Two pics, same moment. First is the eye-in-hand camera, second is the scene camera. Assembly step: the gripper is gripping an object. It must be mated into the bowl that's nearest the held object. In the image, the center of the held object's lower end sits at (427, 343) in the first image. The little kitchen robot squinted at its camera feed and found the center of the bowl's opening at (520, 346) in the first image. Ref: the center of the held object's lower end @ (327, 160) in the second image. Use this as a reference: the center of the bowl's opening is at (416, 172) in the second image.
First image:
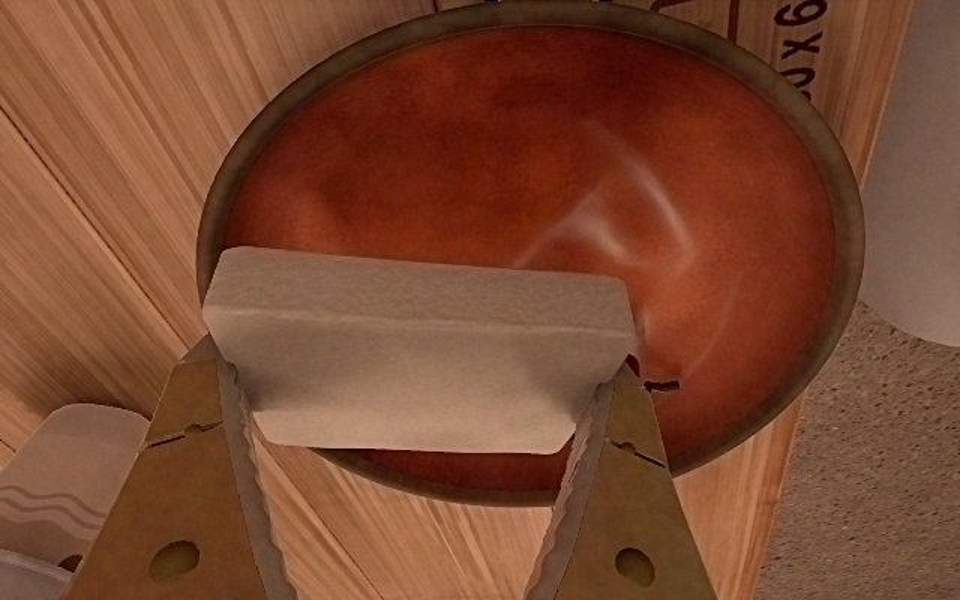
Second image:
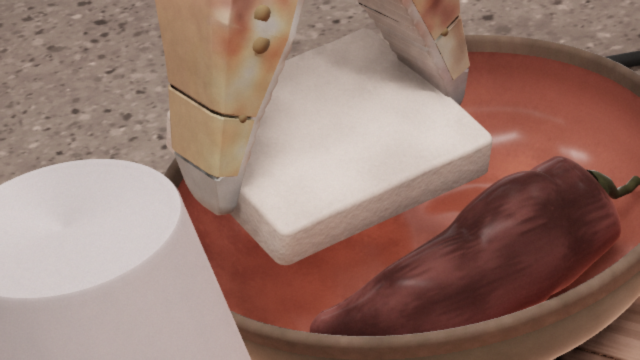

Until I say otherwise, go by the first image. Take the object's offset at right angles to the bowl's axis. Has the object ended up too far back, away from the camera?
No
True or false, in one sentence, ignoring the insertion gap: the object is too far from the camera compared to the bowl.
False, it is not too far from the camera.
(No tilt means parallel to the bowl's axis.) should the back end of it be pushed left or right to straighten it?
left
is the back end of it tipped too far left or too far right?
right
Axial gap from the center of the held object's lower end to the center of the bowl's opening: 15.5 mm
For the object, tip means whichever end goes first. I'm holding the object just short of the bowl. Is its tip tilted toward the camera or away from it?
Toward the camera.
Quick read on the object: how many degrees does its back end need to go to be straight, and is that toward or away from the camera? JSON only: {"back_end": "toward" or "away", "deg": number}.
{"back_end": "toward", "deg": 16}
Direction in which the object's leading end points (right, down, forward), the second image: [-0.06, 0.73, 0.68]
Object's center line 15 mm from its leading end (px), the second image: (329, 130)
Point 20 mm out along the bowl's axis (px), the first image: (523, 393)
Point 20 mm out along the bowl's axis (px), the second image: (409, 128)
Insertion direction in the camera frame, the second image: [0.15, 0.83, 0.54]
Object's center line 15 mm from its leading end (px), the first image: (424, 390)
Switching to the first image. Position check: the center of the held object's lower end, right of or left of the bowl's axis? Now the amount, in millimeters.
Left, 28.9 mm
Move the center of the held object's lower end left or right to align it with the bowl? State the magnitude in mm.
Right, 28.9 mm
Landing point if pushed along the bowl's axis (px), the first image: (432, 308)
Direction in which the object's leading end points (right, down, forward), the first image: [-0.02, -0.82, 0.58]
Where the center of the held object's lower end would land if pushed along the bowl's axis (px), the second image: (333, 194)
